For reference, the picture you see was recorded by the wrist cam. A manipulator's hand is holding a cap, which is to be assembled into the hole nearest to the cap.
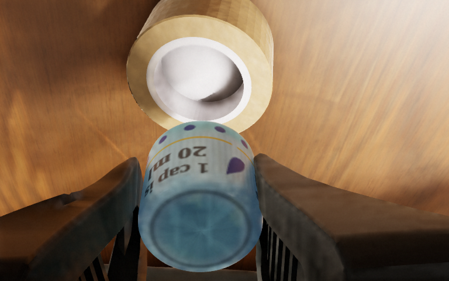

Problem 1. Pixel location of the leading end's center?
[201, 166]
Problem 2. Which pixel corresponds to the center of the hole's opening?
[198, 85]
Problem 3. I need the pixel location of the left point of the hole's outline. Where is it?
[153, 74]
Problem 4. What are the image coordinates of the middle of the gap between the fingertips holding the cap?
[201, 172]
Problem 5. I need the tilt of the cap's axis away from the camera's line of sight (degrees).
32.3°
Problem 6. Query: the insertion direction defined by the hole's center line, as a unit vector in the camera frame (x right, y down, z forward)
[0.11, -0.67, 0.74]
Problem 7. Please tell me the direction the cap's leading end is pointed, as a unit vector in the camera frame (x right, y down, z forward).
[-0.05, -0.48, 0.88]
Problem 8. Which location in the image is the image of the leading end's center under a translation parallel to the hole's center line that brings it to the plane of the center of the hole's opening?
[216, 95]
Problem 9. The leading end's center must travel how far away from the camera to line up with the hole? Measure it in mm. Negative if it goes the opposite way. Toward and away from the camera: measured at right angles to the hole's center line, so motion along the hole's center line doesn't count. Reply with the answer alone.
-2
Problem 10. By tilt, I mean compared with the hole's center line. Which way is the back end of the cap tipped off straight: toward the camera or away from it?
The back end is tipped toward the camera.
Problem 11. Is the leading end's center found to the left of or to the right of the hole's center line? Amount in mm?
Right, 8 mm
